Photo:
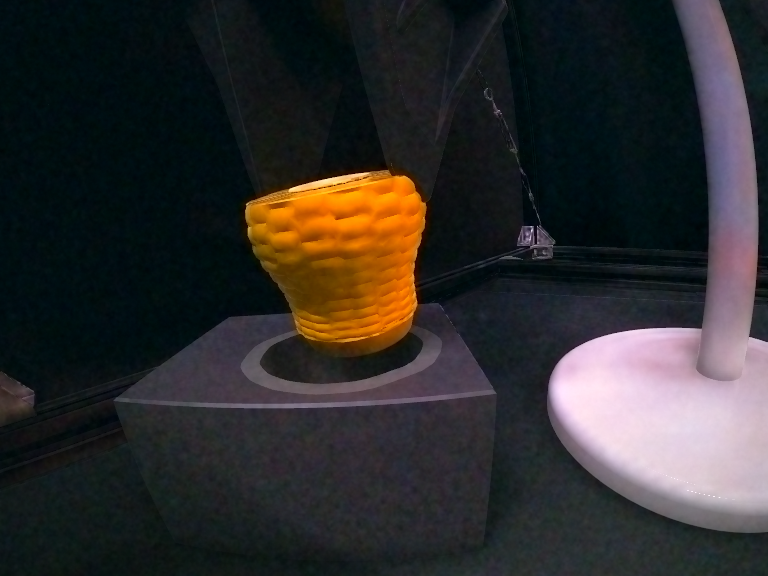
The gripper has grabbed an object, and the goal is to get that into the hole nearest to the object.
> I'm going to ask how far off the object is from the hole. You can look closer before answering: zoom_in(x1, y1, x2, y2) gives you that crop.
zoom_in(210, 120, 510, 420)
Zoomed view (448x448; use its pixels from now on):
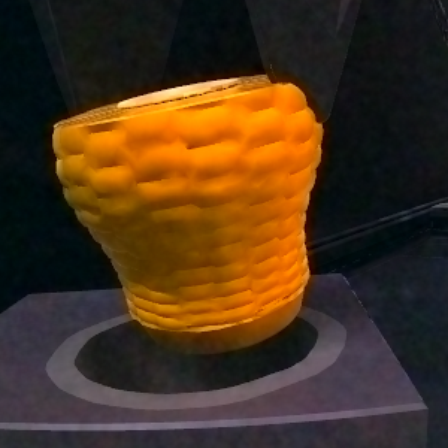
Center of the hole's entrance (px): (195, 341)
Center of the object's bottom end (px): (224, 313)
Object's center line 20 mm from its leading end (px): (199, 195)
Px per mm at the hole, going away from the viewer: 2.2
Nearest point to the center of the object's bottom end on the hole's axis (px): (193, 326)
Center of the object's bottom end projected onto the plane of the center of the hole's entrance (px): (226, 328)
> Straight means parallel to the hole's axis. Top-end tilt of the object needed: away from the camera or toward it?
The top end needs tilting 10° away from the camera.
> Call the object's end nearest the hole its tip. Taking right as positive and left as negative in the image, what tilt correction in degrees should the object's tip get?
-7°
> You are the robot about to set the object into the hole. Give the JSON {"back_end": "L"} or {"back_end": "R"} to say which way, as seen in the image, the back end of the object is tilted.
{"back_end": "L"}
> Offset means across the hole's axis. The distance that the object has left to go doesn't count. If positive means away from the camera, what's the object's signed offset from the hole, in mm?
+4.7 mm
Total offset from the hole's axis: 6.9 mm
